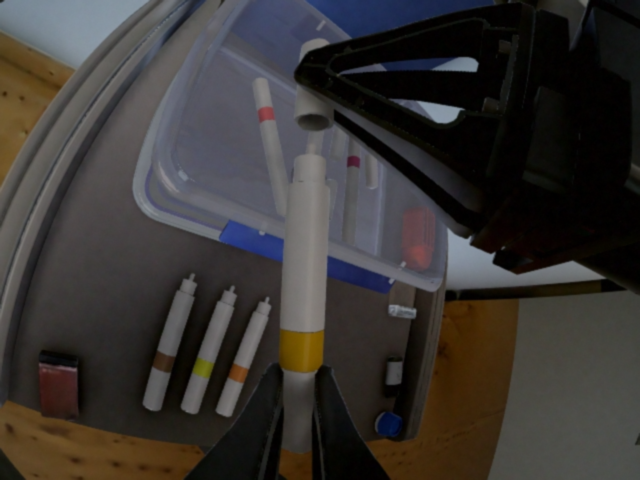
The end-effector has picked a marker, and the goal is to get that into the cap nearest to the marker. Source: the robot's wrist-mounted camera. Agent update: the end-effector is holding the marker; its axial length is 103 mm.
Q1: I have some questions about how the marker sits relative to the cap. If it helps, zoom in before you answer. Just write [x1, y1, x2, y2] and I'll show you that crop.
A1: [200, 80, 410, 290]
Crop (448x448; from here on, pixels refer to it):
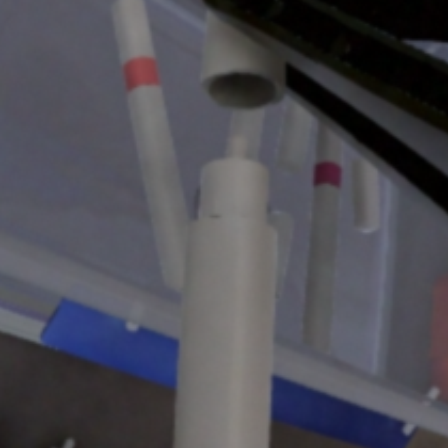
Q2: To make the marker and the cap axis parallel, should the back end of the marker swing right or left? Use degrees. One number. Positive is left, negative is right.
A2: 0
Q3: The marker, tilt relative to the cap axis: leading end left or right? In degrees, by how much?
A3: 0°
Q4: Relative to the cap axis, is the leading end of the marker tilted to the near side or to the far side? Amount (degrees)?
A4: 3° to the near side
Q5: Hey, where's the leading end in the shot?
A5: (237, 134)
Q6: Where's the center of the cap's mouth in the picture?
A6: (242, 91)
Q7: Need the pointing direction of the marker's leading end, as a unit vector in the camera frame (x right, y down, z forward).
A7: [0.04, -0.99, 0.12]
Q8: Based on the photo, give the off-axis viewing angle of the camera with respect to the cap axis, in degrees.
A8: 58
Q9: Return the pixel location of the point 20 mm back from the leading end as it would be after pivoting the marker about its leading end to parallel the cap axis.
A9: (231, 254)
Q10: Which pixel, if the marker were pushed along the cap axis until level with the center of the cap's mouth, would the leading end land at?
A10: (239, 91)
